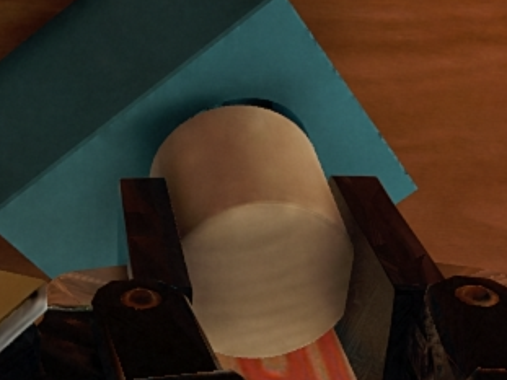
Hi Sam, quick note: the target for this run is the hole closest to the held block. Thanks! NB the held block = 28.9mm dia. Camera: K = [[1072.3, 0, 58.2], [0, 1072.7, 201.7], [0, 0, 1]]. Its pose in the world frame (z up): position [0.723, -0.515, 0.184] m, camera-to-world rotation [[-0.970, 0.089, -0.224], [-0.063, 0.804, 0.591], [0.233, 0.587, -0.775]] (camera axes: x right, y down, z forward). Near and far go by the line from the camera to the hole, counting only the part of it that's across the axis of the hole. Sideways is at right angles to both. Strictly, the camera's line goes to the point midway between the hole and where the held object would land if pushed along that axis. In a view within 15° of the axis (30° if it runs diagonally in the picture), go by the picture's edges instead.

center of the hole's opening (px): x=230, y=171
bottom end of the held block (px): x=233, y=179
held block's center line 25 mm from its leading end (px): x=256, y=266
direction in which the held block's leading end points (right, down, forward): [0.00, -0.54, 0.84]
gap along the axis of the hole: 8 mm
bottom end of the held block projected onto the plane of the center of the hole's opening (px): x=216, y=152
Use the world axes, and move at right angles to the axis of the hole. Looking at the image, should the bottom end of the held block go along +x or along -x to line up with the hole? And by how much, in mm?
-x, 4 mm
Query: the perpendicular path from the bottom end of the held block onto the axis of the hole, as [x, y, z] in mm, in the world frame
[-3.5, 4.6, 0.0]
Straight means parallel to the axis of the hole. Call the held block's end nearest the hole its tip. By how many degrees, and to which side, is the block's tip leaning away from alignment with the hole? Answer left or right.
9 degrees, right
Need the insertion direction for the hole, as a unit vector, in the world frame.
[0.00, 0.00, -1.00]
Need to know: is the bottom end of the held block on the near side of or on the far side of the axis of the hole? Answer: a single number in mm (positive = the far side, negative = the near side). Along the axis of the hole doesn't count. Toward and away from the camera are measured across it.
-6
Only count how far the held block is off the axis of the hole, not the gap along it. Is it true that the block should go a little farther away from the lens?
Yes
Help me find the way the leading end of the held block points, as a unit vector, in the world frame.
[-0.24, 0.06, -0.97]
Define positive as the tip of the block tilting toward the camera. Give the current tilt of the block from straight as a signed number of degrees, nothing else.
-11
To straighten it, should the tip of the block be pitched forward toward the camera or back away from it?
The tip should be pitched forward toward the camera.
